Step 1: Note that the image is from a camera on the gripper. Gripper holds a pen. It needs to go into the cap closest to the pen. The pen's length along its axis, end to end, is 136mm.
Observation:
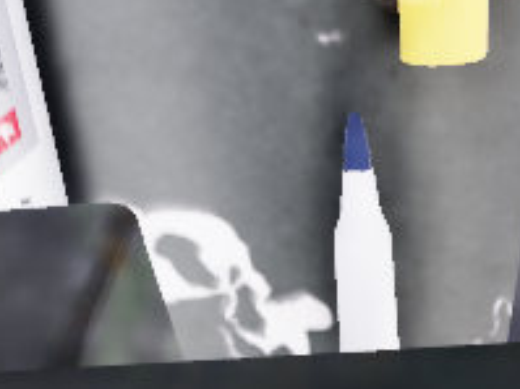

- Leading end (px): (353, 111)
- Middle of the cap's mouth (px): (443, 57)
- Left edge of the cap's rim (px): (407, 59)
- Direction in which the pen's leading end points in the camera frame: [-0.08, -0.90, -0.43]
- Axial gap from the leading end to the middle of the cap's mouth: 6 mm
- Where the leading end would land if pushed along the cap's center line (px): (351, 65)
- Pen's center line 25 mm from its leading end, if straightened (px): (363, 286)
